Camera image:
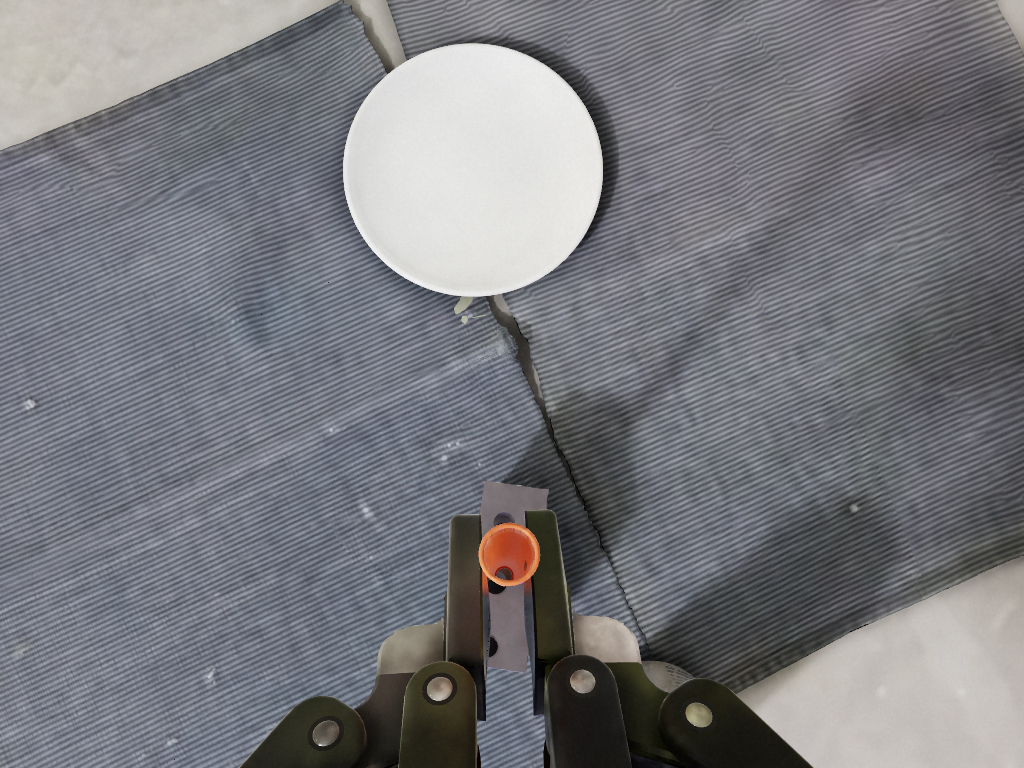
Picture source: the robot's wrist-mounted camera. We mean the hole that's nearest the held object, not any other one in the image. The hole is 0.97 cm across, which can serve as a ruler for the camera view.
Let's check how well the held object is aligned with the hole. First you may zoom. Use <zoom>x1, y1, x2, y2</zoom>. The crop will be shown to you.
<zoom>460, 530, 560, 630</zoom>
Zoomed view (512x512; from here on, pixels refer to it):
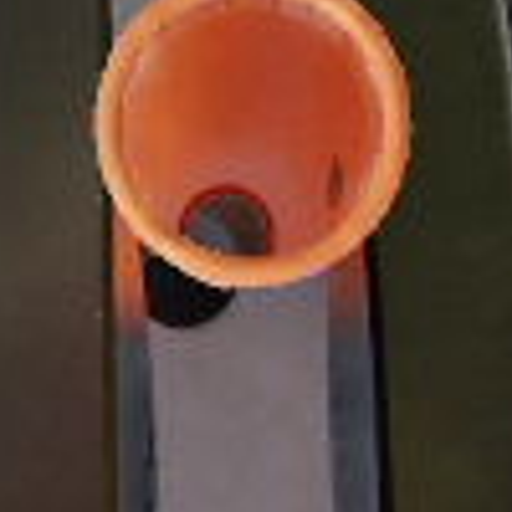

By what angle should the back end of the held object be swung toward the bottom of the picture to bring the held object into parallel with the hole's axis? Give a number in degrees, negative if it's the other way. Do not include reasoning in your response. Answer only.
-6.0

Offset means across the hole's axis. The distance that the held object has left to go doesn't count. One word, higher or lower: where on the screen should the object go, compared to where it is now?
lower

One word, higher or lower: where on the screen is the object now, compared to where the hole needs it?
higher

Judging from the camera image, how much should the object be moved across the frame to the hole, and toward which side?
3.7 mm toward the left
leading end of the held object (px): (226, 236)
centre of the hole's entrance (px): (182, 269)
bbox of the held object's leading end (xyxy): [177, 186, 274, 287]
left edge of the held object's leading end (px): (176, 236)
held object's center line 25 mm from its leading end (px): (226, 232)
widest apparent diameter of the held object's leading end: 101 px
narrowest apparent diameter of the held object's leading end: 97 px
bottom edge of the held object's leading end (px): (225, 287)
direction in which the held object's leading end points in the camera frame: [-0.01, 0.26, 0.96]
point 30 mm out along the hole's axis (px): (182, 225)
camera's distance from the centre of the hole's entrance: 33.2 cm
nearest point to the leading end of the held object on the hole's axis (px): (182, 268)
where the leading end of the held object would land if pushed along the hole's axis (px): (225, 237)
